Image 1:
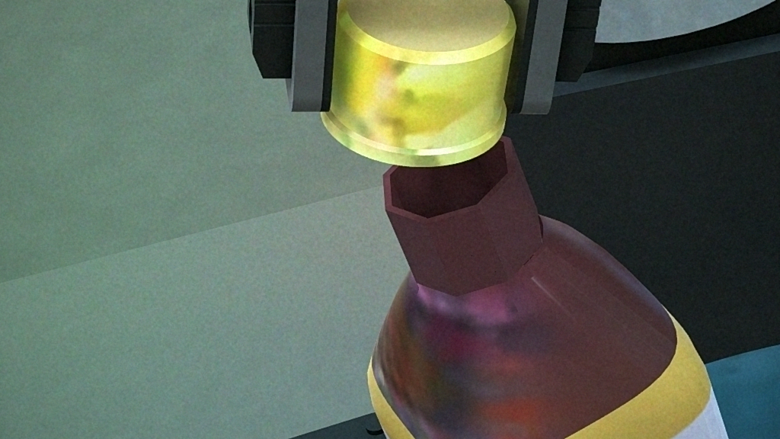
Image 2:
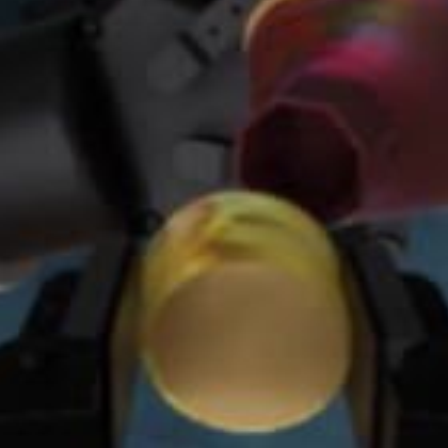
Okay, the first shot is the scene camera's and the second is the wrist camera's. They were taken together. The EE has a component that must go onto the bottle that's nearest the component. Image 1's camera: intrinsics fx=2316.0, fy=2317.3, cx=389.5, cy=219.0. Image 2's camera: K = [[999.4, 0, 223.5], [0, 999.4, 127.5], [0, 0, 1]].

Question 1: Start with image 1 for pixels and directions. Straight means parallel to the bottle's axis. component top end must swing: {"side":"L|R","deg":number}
{"side":"L","deg":23}
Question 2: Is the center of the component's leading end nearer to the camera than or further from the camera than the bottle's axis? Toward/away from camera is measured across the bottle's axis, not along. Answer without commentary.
Nearer
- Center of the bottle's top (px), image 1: x=447, y=173
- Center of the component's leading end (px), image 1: x=412, y=116
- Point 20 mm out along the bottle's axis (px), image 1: x=416, y=93
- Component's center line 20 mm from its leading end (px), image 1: x=423, y=22
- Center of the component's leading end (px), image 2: x=241, y=281
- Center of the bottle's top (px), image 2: x=297, y=165
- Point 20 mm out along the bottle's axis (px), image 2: x=257, y=201
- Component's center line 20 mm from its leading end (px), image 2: x=243, y=338
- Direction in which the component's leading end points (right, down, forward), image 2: [0.00, -0.28, 0.96]
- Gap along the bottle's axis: 24.5 mm
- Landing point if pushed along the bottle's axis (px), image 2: x=290, y=228
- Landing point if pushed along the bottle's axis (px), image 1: x=452, y=216
